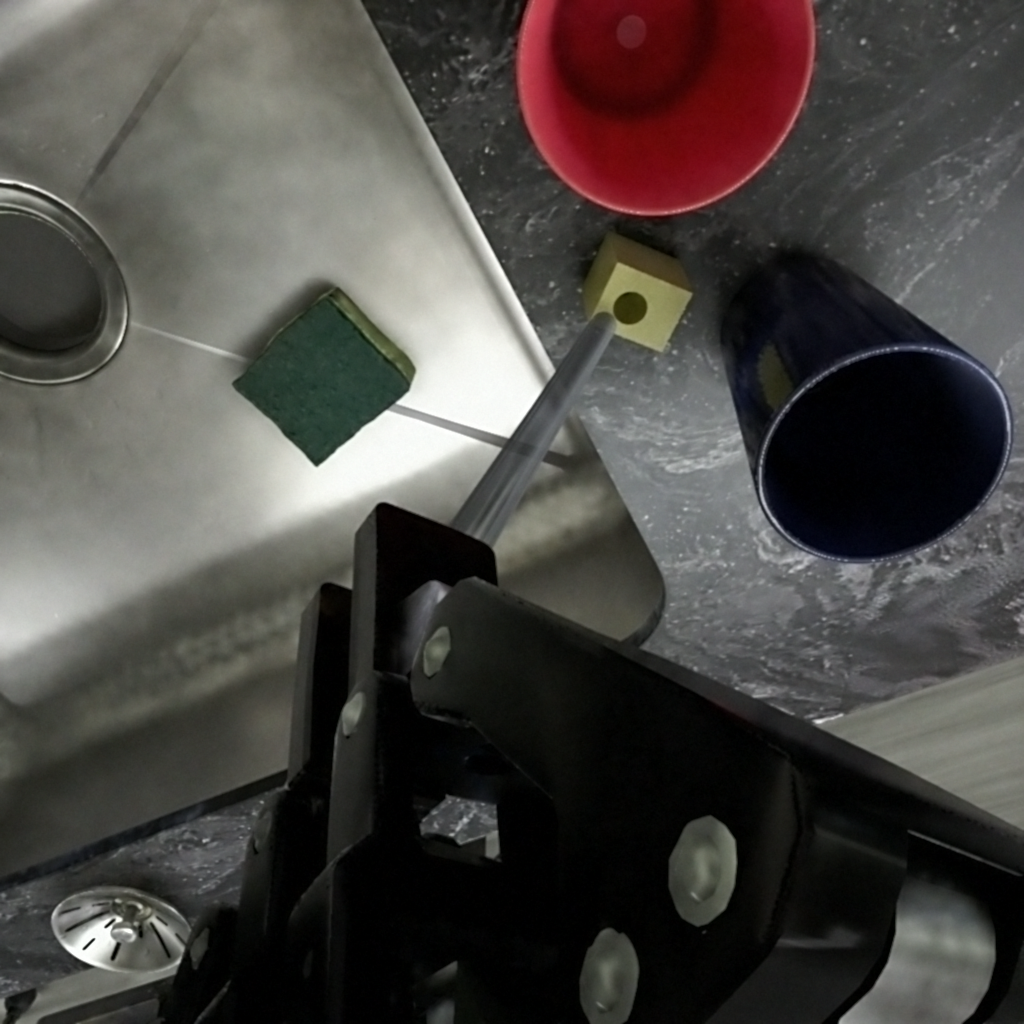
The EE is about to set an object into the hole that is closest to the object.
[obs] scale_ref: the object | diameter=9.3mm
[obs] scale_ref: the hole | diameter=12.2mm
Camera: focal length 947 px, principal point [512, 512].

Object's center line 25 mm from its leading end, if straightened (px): [609, 352]
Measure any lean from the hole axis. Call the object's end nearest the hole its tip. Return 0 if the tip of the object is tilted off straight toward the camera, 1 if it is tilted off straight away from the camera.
1
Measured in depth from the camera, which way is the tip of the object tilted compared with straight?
Away from the camera
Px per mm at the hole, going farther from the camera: 2.7
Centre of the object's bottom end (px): [603, 324]
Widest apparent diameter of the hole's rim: 35 px
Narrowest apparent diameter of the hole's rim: 32 px
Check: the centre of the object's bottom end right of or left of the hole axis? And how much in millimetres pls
10.3 mm left
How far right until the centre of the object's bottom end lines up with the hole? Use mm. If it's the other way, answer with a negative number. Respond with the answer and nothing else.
10.3
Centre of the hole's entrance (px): [630, 308]
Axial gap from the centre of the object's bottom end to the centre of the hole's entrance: 2.3 mm
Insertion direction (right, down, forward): [0.00, -0.53, 0.84]
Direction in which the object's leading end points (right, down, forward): [0.23, -0.40, 0.89]
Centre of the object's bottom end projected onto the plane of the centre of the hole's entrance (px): [603, 322]
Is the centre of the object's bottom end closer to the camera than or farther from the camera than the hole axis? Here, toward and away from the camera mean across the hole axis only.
Farther
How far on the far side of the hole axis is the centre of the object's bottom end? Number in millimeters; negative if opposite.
2.3
